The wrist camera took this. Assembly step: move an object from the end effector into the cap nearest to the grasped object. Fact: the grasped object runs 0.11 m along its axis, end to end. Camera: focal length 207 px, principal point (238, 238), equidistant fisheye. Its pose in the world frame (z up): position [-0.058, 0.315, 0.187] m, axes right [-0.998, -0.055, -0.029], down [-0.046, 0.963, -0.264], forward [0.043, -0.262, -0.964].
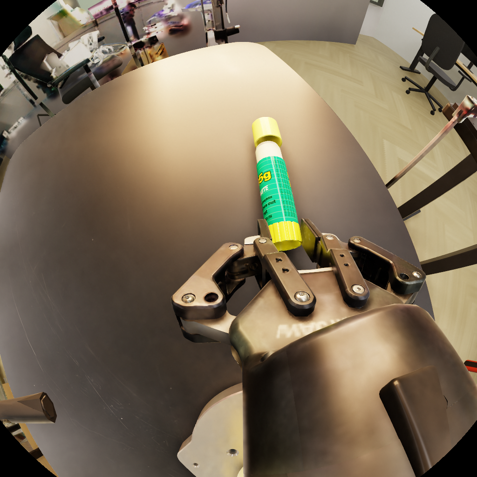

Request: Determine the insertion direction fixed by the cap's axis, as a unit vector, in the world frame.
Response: [0.14, -0.99, 0.00]

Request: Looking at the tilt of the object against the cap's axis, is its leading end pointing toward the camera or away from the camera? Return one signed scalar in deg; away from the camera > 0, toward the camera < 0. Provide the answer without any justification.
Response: 4

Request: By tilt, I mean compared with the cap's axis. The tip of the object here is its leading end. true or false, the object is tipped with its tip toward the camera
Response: false

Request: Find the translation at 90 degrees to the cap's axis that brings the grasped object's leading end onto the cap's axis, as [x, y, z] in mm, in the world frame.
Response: [-1.7, -0.2, 3.3]

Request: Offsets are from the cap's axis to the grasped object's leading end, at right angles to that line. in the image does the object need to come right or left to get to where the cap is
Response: right

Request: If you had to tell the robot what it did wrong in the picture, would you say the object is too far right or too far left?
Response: I'd say it's too far left.

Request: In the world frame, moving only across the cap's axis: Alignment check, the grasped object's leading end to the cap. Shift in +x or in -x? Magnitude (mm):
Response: -x, 2 mm
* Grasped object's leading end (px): (267, 148)
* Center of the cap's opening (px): (268, 144)
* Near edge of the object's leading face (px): (265, 140)
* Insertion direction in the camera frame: [-0.08, -0.96, 0.26]
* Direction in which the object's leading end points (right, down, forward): [-0.07, -0.94, 0.34]
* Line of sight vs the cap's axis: 50°
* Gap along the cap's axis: 4 mm
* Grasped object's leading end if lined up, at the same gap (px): (269, 146)
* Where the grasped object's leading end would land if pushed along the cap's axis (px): (266, 146)
